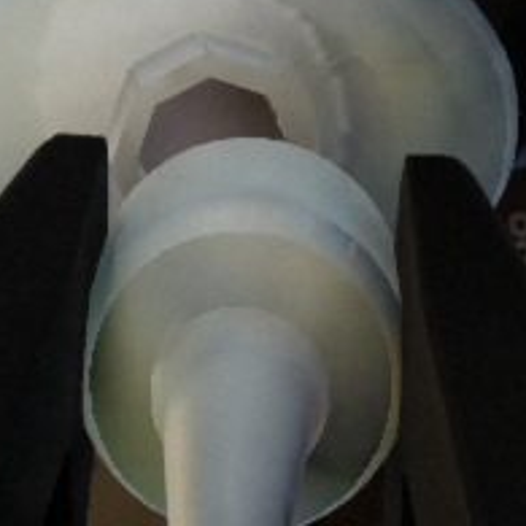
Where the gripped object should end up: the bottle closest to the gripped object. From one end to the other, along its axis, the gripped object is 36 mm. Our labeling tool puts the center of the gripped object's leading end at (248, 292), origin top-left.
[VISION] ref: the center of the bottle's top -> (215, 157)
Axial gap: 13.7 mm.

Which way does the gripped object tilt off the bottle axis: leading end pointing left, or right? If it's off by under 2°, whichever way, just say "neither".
right
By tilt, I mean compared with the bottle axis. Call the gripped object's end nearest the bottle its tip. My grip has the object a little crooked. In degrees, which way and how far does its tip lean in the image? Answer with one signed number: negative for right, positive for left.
-9°
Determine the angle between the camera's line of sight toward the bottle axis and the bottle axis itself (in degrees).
13°
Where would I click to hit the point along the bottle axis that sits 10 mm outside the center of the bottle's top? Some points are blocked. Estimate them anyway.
(234, 197)
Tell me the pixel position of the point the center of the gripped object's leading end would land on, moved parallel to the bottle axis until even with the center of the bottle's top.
(221, 227)
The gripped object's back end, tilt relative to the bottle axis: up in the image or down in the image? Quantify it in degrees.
down, 5°
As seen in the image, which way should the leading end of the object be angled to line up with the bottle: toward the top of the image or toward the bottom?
bottom
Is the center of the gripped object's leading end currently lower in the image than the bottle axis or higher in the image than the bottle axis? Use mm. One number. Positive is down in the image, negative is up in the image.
4
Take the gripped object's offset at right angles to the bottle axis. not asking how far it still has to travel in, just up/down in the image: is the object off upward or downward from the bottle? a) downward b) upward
a
